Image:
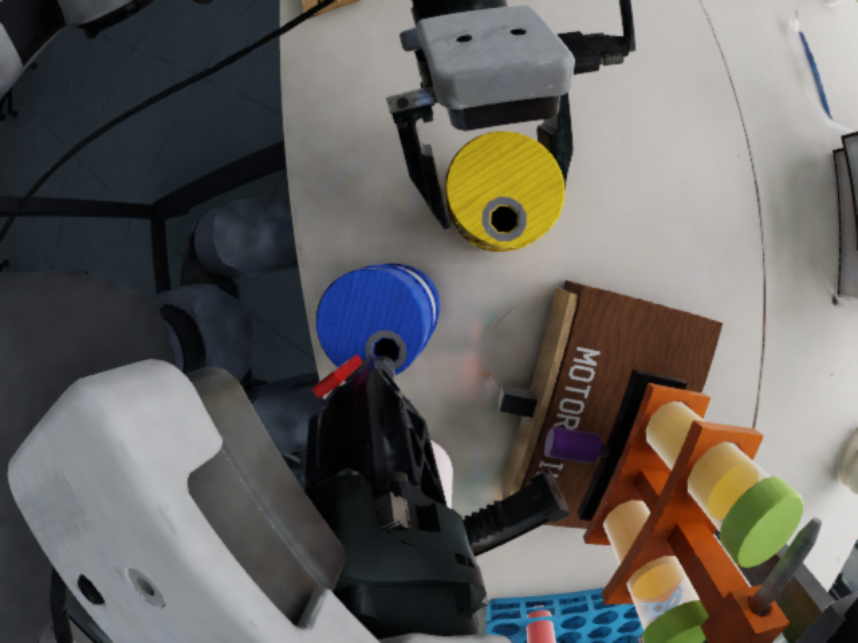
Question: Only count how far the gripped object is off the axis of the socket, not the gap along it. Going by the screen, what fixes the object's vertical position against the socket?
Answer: Bring it higher
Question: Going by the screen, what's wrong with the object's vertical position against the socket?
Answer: It's low
